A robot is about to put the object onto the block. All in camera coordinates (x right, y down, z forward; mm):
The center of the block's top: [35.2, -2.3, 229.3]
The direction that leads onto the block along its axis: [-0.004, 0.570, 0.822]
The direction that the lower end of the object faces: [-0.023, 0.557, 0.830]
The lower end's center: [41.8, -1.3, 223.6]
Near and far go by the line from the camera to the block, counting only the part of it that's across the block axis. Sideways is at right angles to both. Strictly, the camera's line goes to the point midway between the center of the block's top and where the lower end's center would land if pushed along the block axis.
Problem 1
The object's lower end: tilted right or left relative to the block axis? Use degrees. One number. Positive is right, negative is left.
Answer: -1

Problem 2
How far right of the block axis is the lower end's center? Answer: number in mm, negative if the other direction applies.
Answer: 7.4

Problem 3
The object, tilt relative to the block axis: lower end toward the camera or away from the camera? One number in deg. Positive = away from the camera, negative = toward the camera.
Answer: 1

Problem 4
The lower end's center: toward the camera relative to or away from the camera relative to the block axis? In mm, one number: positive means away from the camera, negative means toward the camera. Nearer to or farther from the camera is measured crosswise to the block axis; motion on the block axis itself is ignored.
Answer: -2.0
